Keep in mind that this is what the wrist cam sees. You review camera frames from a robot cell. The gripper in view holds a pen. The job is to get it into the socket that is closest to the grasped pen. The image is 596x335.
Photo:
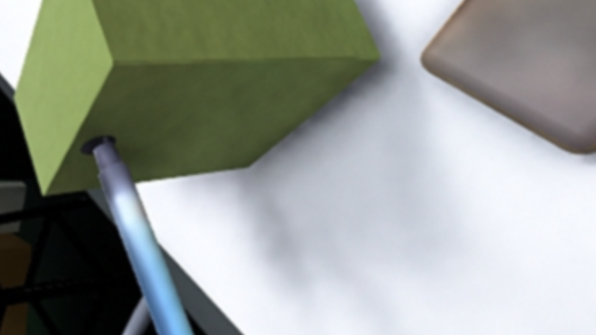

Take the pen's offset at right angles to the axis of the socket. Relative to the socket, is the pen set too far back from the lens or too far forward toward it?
Too far forward toward the lens, 4.4 mm.

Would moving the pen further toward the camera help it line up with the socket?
No

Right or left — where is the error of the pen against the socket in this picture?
Right

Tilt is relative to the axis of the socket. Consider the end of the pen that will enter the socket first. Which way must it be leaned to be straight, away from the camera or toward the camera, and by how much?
Away from the camera, 3°
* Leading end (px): [104, 147]
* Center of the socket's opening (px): [98, 145]
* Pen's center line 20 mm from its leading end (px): [131, 218]
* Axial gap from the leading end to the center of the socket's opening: 3.2 mm
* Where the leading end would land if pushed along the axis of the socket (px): [100, 136]
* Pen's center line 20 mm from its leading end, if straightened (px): [127, 218]
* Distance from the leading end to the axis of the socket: 4.5 mm
